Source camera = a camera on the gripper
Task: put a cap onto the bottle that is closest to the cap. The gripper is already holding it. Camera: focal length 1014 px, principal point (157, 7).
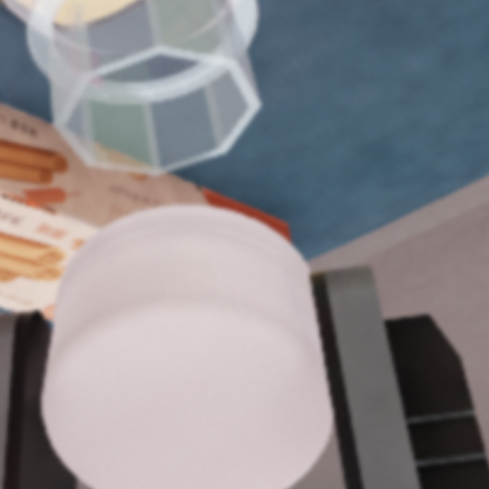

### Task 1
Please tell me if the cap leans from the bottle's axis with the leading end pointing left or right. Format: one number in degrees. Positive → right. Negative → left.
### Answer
6
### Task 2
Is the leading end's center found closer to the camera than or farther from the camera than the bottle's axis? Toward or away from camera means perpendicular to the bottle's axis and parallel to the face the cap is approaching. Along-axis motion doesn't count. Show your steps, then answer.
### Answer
Leading end at (187, 309), bottle at (158, 116)
Gap along the axis ≈ 20.7 mm
Pushed straight on, it lands at (165, 170)
Its miss has a component of 54.6 px farther from the camera
Scale that way ≈ 4.52 px/mm
Offset = 54.6 / 4.52 = 12.1 mm
Answer: Farther
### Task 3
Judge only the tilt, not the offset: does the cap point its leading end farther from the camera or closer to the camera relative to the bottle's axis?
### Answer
Farther
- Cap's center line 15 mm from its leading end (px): (187, 407)
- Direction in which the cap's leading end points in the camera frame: [0.03, -0.44, 0.90]
